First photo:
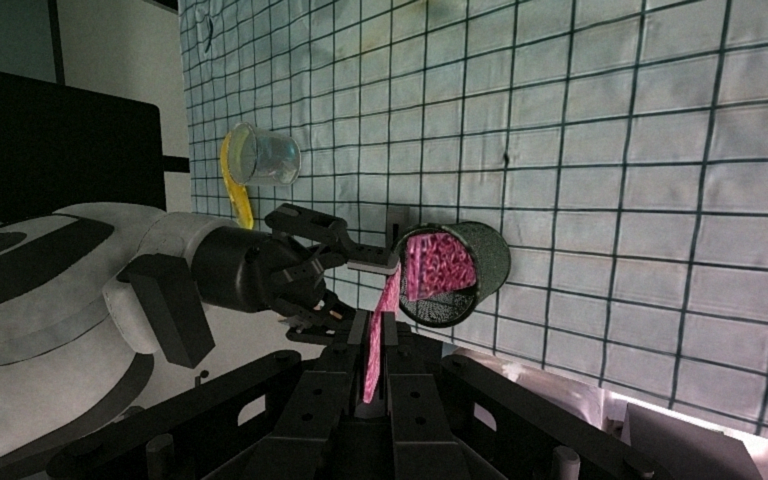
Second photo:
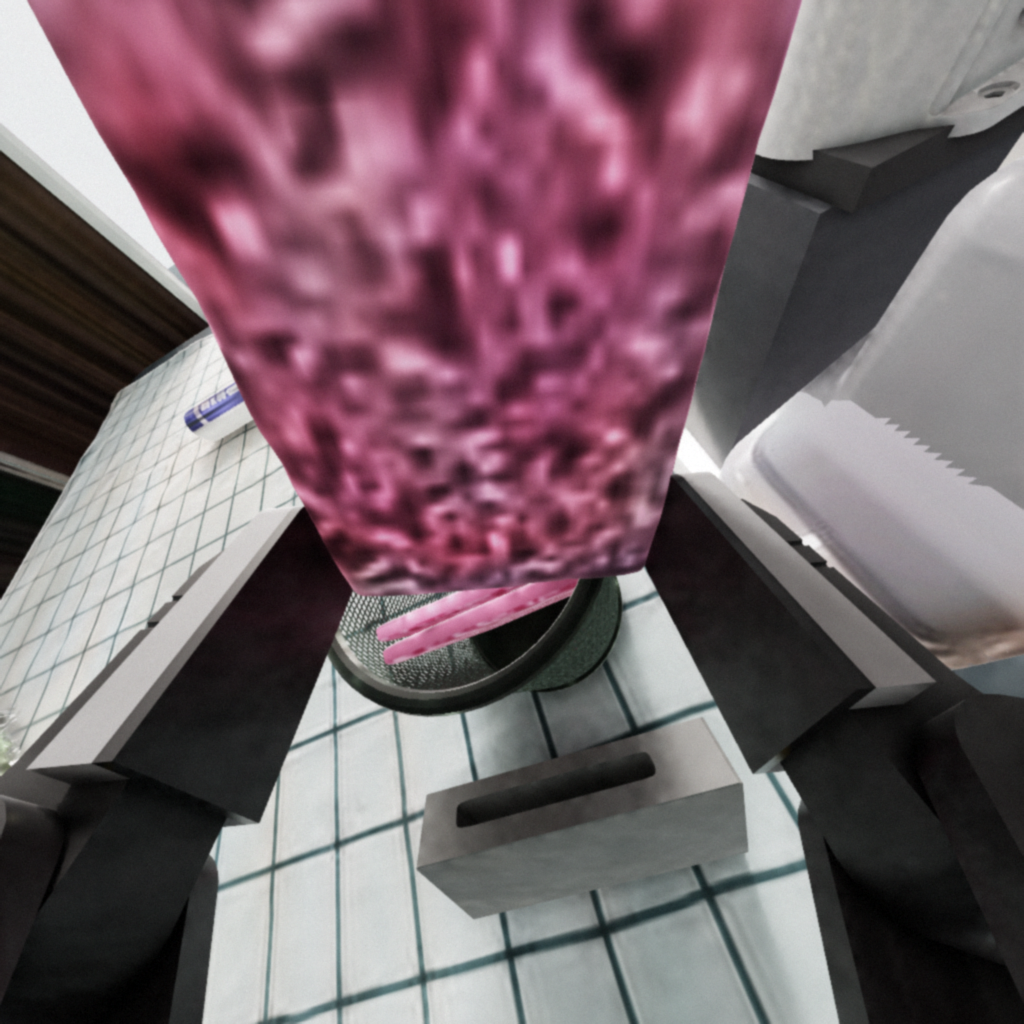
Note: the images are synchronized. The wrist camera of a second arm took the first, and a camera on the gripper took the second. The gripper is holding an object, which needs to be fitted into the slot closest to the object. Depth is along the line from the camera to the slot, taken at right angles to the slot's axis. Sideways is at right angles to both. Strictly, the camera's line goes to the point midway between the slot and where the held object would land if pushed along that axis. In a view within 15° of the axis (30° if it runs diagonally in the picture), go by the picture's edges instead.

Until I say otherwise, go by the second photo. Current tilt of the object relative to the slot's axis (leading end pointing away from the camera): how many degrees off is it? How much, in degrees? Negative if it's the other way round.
16.2

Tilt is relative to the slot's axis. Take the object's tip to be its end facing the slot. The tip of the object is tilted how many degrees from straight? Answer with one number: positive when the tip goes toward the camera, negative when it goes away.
-16.2°

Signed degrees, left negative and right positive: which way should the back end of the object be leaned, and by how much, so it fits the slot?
-9.9°

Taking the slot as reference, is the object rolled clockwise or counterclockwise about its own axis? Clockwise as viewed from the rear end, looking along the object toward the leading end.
clockwise

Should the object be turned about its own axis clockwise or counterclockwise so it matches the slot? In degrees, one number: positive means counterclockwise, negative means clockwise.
2.7

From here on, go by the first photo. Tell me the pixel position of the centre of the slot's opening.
(394, 251)

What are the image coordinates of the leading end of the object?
(397, 288)

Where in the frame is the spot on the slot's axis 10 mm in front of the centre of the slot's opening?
(394, 254)

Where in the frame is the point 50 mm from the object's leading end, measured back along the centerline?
(382, 330)

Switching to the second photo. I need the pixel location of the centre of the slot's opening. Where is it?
(552, 789)

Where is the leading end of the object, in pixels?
(502, 581)

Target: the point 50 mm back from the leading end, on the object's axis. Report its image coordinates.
(466, 298)

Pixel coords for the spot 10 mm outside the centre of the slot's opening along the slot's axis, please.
(542, 772)

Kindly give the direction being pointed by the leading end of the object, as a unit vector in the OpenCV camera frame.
[0.07, 0.80, 0.60]

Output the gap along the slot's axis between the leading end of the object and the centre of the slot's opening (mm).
75 mm

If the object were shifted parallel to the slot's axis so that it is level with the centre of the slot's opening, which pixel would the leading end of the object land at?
(587, 767)

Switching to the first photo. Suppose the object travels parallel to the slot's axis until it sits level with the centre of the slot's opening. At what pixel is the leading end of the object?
(397, 261)
